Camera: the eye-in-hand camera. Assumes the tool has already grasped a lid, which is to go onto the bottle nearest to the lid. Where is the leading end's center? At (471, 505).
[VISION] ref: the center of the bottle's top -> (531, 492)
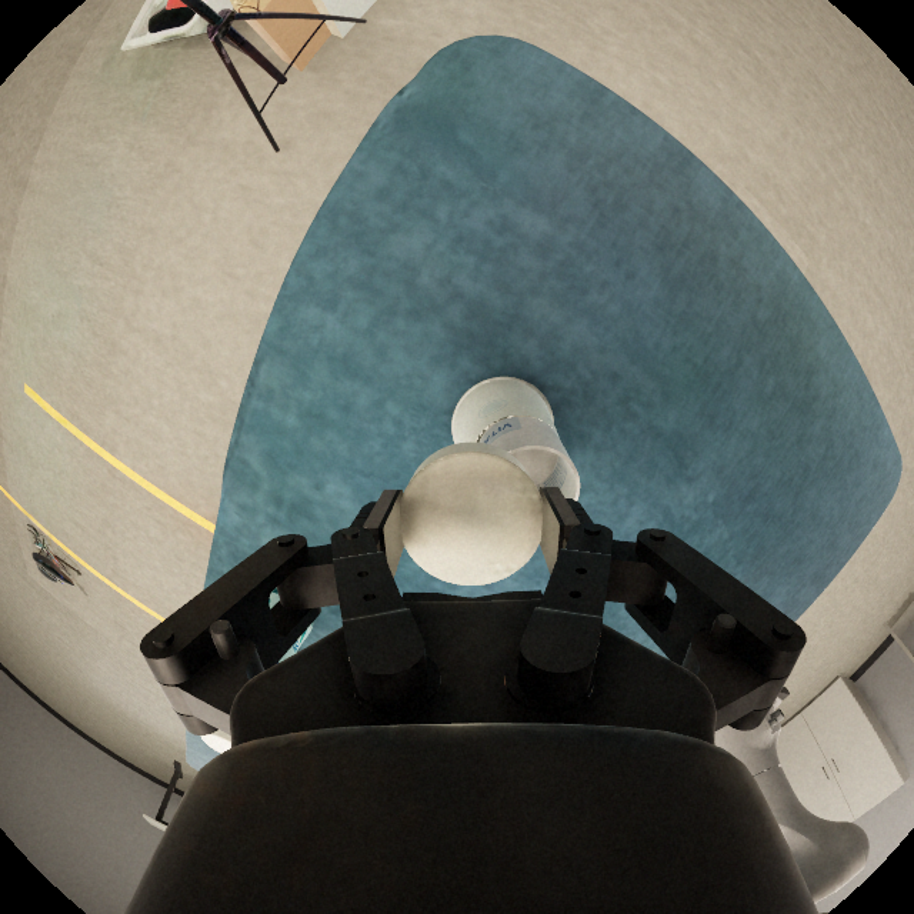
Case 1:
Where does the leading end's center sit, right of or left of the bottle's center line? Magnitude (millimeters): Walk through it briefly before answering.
Leading end at (471, 505), bottle at (531, 492)
Gap along the axis ≈ 24.6 mm
Pushed straight on, it lands at (469, 477)
Its miss has a component of 57.5 px left
Scale that way ≈ 2.13 px/mm
Offset = 57.5 / 2.13 = 27.0 mm
Final answer: 27.0 mm left

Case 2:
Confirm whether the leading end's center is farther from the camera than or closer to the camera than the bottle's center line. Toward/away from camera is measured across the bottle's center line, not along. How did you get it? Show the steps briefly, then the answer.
Leading end at (471, 505), bottle at (531, 492)
Gap along the axis ≈ 24.6 mm
Pushed straight on, it lands at (469, 477)
Its miss has a component of 26.5 px closer to the camera
Scale that way ≈ 1.87 px/mm
Offset = 26.5 / 1.87 = 14.2 mm
Final answer: closer

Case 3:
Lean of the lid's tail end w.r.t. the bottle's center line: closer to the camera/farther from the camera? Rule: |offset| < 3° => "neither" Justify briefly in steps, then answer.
If it were straight, the lid would be seen about 31° from end-on
It's seen about 22° from end-on
Its tail end leans 31 - 22 = 9° closer to the camera, so its leading end points farther from the camera
Final answer: closer

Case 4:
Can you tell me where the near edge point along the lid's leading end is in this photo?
(457, 443)

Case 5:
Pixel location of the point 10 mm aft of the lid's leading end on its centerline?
(471, 514)

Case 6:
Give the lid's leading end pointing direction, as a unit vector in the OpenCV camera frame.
[0.03, -0.27, 0.96]

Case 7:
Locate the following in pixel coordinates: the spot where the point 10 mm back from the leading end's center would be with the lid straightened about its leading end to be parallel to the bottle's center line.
(471, 518)
